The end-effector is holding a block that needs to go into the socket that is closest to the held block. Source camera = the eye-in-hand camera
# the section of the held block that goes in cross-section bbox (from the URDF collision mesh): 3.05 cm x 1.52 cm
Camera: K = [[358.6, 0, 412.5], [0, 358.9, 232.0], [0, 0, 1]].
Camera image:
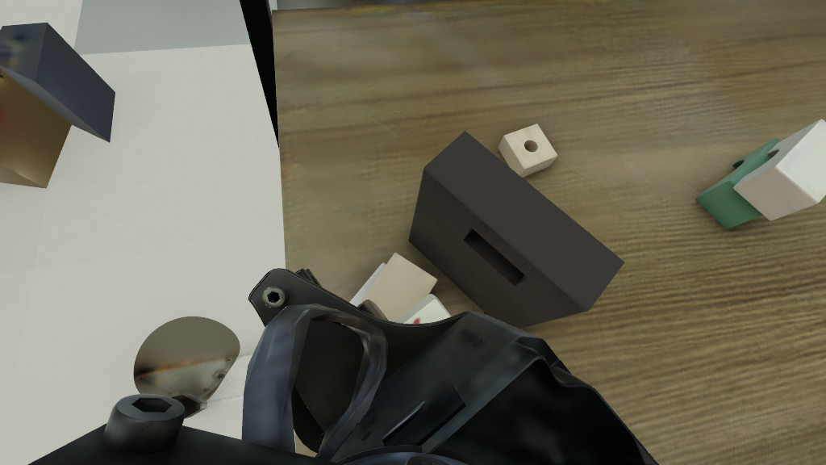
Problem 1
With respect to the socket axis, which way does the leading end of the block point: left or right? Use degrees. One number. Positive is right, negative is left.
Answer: 7
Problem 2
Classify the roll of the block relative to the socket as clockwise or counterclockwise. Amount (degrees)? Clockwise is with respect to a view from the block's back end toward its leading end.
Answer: 11 degrees clockwise
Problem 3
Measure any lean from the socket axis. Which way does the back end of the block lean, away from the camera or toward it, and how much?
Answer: Away from the camera, 11 degrees.
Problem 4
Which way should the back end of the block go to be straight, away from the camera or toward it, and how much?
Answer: Toward the camera, 11 degrees.
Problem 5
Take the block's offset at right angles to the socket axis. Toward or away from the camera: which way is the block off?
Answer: Toward the camera
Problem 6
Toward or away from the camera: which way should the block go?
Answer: Away from the camera
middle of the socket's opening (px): (493, 257)
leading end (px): (456, 321)
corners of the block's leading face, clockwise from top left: (430, 292), (435, 295), (484, 354), (474, 345)
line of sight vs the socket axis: 66 degrees
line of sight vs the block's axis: 88 degrees
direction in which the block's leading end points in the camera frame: [0.77, -0.63, 0.10]
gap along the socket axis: 34.4 mm
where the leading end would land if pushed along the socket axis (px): (507, 263)
